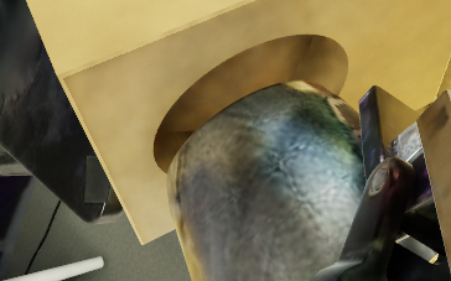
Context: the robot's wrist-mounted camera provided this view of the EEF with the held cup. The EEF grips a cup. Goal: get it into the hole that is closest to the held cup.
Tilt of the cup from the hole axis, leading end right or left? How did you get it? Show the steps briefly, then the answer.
Leading end at [248, 139]
30 mm back along its center line: [299, 220]
If it were straight, that would be at [295, 220]
The difference has a component of 3.8 px right
At about 3.5 px/mm, that's 3.8 / 3.5 = 1.1 mm
Its back end leans asin(1.1 / 30) = 2° that way, so its leading end points left
Final answer: left
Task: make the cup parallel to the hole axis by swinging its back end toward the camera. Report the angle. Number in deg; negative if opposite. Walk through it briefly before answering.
Leading end at [248, 139]
30 mm back along its center line: [299, 220]
If it were straight, that would be at [295, 220]
The difference has a component of 1.7 px away from the camera
At about 1.14 px/mm, that's 1.7 / 1.14 = 1.5 mm
Its back end leans asin(1.5 / 30) = 3° that way, so its leading end points toward the camera
Final answer: +3
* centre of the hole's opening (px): [255, 113]
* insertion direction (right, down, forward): [-0.47, -0.71, 0.52]
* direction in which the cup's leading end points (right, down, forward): [-0.51, -0.72, 0.48]
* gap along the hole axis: 5.8 mm
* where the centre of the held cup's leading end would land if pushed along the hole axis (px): [239, 125]
